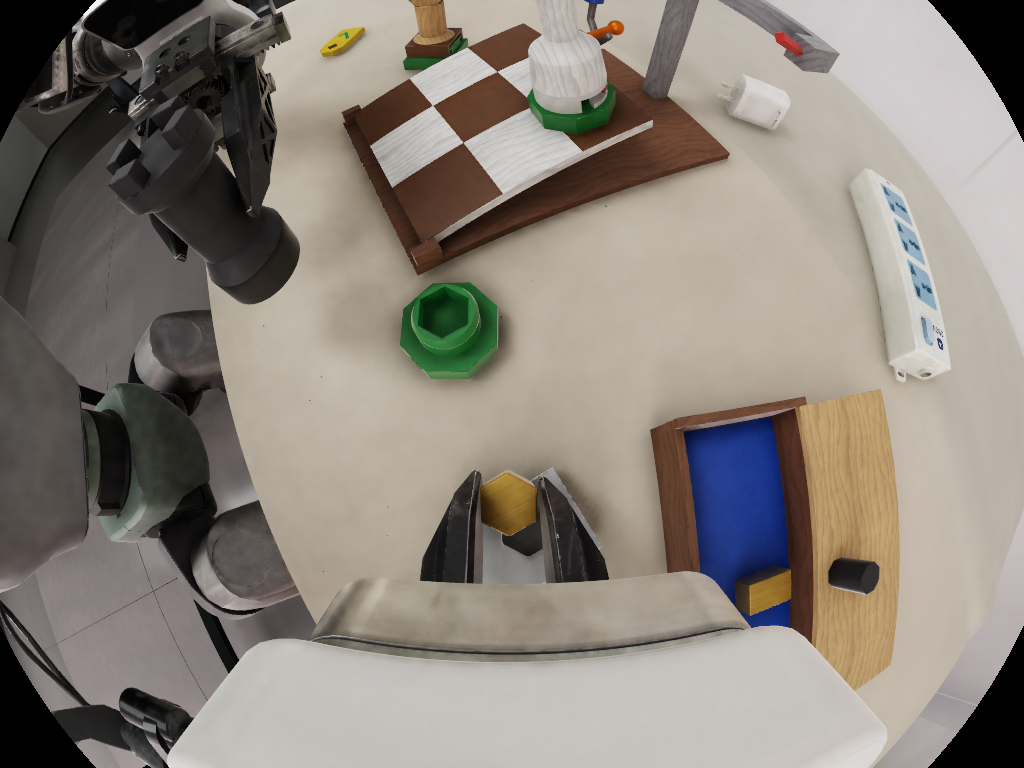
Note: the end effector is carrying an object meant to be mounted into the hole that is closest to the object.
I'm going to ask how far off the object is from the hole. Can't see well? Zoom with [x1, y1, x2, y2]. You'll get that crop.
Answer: [410, 380, 600, 570]
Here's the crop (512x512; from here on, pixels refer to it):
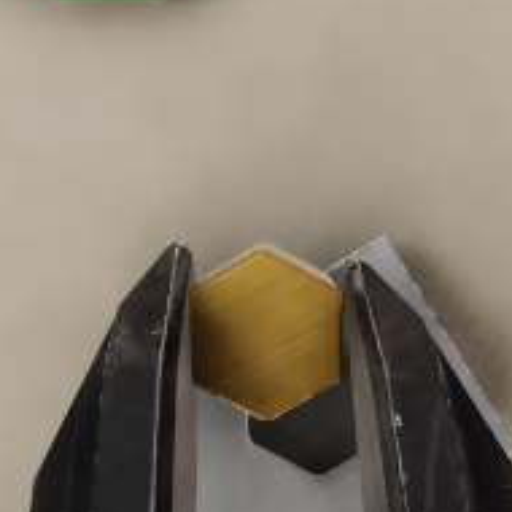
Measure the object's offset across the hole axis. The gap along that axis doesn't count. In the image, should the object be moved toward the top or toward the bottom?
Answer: Bottom
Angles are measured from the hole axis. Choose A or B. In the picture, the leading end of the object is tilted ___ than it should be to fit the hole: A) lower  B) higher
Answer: B
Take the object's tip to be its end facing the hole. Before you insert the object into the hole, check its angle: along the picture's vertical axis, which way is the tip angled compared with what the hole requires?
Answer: Up
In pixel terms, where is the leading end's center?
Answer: [265, 317]
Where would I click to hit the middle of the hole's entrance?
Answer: [319, 408]
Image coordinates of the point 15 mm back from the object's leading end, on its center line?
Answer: [264, 331]
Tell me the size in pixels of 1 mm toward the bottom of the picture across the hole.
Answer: 6.5
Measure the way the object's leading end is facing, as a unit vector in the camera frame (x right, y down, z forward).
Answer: [0.00, 0.17, 0.99]
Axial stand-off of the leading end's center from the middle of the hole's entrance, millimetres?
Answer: Hard to tell when looking along the axis: roughly 0 to 16 mm. A look from the side would help.
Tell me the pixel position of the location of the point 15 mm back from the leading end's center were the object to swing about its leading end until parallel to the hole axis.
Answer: [264, 321]
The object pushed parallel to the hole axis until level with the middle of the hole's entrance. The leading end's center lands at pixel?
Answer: [265, 316]
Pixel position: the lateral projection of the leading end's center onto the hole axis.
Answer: [320, 411]
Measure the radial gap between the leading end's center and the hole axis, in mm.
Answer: 16.1
